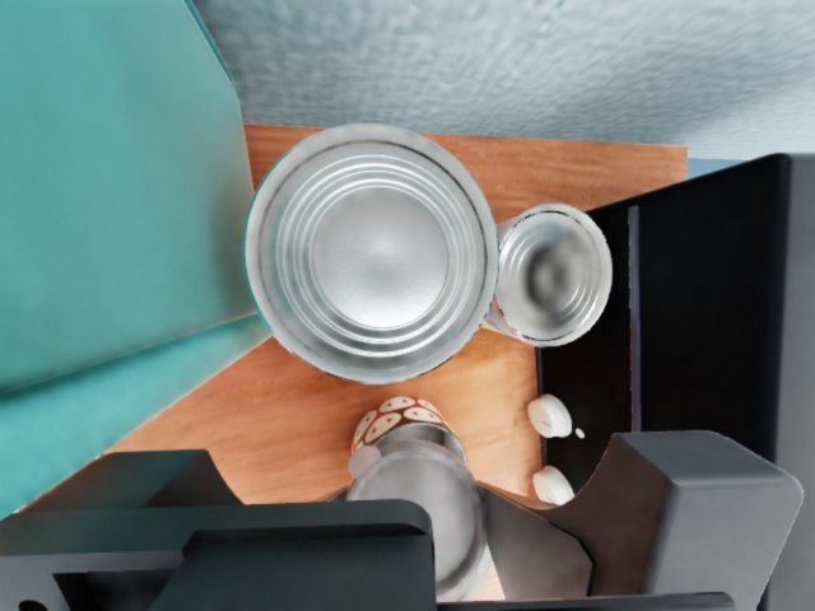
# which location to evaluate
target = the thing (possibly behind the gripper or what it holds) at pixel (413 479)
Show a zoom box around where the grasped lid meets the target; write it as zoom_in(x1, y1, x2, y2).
zoom_in(270, 321, 560, 611)
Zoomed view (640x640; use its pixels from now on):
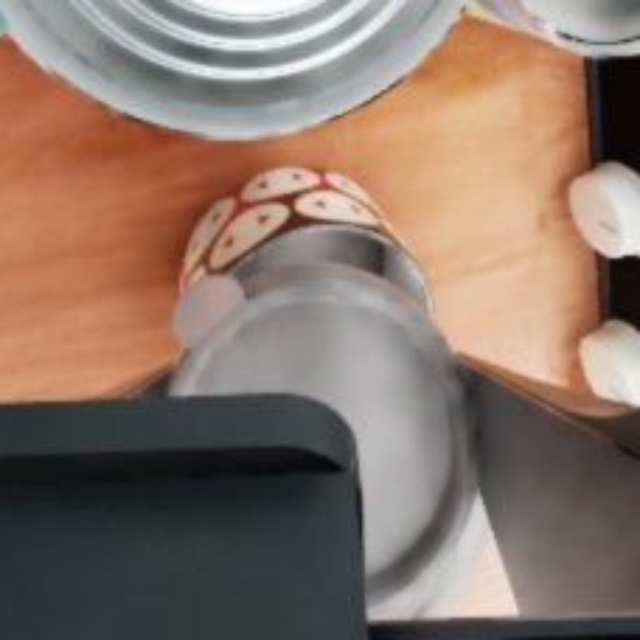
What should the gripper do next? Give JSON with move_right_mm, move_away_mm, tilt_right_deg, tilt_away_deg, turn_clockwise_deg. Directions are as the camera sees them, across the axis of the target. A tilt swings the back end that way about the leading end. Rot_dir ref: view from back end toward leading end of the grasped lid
{"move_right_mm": 4.6, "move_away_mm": -5.9, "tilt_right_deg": 11, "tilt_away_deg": 14, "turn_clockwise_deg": 0}
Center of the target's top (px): [316, 348]
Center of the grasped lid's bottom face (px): [317, 418]
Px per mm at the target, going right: 4.3
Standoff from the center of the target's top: 11.0 mm
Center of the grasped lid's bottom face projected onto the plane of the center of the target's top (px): [305, 378]
